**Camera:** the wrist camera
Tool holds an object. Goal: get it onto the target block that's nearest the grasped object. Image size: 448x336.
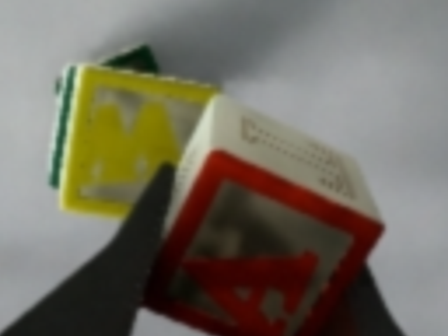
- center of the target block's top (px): (142, 149)
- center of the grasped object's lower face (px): (252, 191)
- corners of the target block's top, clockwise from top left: (81, 64), (225, 88), (201, 229), (59, 211)
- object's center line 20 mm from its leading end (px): (256, 238)
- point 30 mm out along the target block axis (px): (163, 173)

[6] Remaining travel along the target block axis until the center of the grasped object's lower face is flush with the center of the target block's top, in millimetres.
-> Hard to tell from nearly end-on: roughly 5 to 21 mm. A side view would help.
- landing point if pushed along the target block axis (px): (235, 179)

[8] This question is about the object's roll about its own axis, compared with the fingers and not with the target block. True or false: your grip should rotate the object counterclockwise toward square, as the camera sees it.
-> True

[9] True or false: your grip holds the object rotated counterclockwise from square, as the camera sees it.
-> False

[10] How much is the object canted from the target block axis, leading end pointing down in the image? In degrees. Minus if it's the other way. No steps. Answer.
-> -12

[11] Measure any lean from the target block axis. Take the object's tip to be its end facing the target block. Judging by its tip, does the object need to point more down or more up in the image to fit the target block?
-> down

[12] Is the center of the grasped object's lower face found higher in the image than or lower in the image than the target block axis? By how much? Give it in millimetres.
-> 7.0 mm lower

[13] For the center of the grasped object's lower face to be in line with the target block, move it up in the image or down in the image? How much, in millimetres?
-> 7.0 mm up

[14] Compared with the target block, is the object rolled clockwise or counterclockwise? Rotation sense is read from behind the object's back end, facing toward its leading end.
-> clockwise

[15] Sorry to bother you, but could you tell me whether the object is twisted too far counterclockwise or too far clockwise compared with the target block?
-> Clockwise

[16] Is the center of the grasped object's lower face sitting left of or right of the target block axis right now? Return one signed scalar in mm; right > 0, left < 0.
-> 19.4

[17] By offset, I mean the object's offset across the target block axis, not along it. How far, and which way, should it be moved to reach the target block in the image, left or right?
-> 19.4 mm left

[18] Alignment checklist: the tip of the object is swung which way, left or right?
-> right
